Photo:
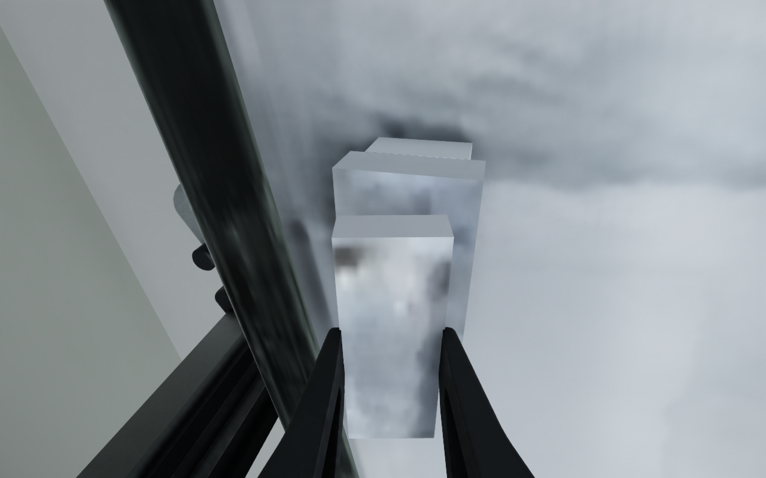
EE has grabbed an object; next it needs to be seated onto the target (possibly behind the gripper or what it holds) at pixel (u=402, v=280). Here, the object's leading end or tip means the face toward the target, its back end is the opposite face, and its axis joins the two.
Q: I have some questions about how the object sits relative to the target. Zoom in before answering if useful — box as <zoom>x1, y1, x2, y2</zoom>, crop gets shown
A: <zoom>250, 48, 680, 478</zoom>
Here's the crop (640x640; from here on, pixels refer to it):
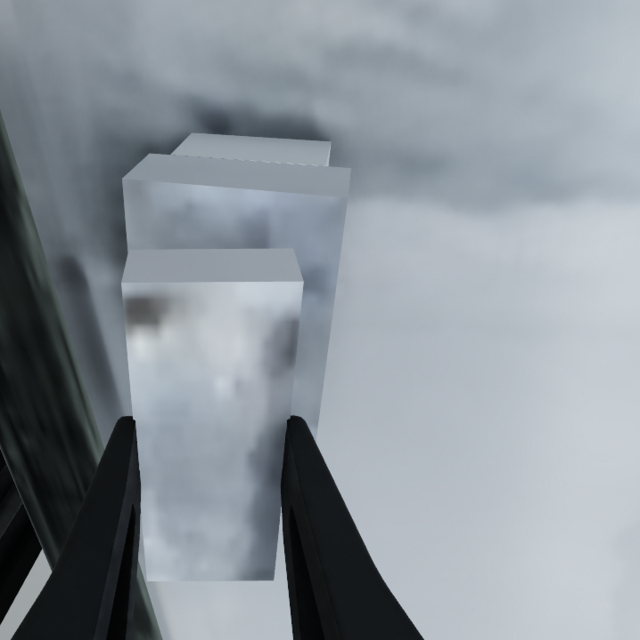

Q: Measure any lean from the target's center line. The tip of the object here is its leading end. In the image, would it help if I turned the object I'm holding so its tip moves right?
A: Yes

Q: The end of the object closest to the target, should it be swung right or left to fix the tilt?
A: It should be swung right.

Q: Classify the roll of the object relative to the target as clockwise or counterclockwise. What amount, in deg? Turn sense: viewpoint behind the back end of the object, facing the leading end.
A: 0 degrees

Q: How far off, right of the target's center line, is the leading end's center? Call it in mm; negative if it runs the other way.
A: 1.8

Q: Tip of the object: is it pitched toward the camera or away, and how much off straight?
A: Away, 4°

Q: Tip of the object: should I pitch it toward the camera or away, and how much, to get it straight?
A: Toward, 4°

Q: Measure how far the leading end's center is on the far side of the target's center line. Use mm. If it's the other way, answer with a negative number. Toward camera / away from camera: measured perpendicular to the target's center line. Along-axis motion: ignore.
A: 5.9

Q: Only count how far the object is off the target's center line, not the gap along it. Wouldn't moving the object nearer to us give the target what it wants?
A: Yes

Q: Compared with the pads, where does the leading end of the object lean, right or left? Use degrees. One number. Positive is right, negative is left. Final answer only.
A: 0

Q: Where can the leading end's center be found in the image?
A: (210, 416)

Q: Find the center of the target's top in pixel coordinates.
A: (226, 346)

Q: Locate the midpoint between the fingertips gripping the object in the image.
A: (210, 428)

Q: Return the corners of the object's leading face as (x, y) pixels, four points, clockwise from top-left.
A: (128, 249), (293, 248), (268, 536), (150, 536)

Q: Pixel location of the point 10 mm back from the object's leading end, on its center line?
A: (211, 452)

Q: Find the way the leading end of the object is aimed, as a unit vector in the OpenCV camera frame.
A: [0.00, -0.51, 0.86]

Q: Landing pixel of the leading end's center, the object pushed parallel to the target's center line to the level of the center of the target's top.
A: (227, 367)
